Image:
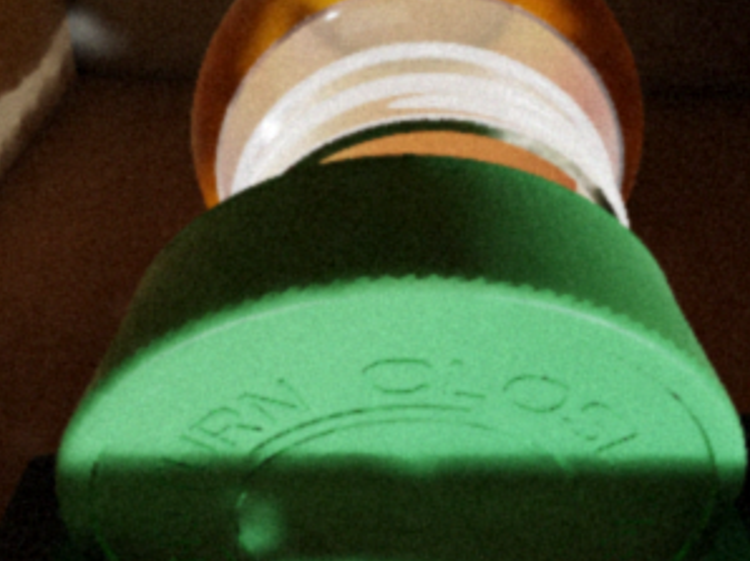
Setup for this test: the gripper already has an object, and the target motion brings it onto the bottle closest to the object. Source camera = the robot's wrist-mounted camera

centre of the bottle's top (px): (432, 297)
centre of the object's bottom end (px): (406, 380)
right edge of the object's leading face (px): (673, 366)
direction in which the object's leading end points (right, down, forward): [-0.04, -0.57, 0.82]
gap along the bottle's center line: 17.6 mm
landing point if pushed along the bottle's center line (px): (403, 284)
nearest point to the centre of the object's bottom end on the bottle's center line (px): (439, 393)
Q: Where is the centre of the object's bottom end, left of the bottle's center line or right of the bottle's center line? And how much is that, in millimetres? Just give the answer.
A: 4.2 mm left
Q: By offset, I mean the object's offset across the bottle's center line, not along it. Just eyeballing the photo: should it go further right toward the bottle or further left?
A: It should go further right.
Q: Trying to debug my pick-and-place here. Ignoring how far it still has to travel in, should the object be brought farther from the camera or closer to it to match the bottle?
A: Farther
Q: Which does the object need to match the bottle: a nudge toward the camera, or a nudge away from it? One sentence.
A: It needs a nudge away from the camera.
